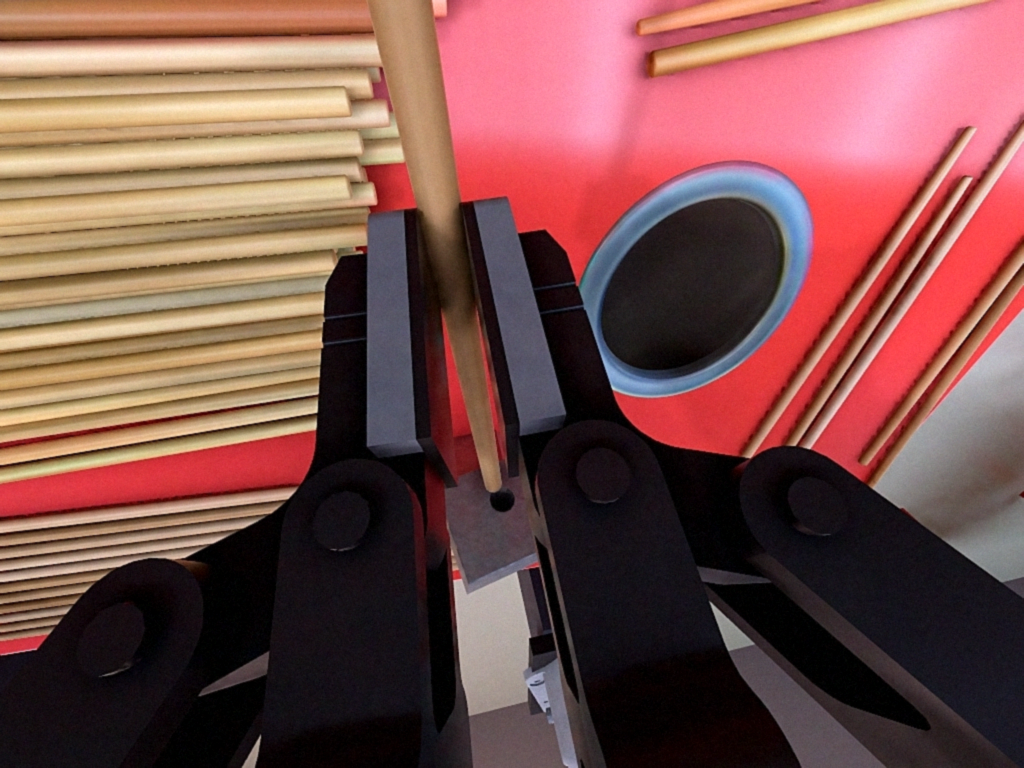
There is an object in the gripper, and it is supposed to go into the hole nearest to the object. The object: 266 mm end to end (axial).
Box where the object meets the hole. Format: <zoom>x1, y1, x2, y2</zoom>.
<zoom>450, 440, 550, 540</zoom>
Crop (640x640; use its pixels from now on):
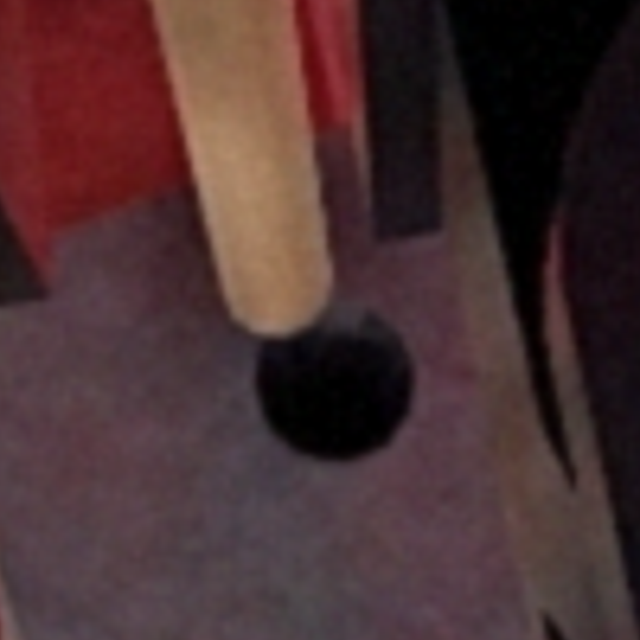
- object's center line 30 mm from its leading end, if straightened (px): (316, 103)
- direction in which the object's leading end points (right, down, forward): [0.03, 0.53, 0.85]
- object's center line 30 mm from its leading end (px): (240, 98)
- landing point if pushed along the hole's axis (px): (275, 295)
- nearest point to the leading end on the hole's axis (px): (337, 369)
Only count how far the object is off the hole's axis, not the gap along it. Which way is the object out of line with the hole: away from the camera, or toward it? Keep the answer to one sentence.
It is out of line away from the camera.
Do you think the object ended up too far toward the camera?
No
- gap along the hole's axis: 2.1 mm
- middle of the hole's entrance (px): (334, 379)
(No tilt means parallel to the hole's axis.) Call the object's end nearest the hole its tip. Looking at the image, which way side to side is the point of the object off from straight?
Right
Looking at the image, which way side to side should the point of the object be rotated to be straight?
Left
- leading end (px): (277, 284)
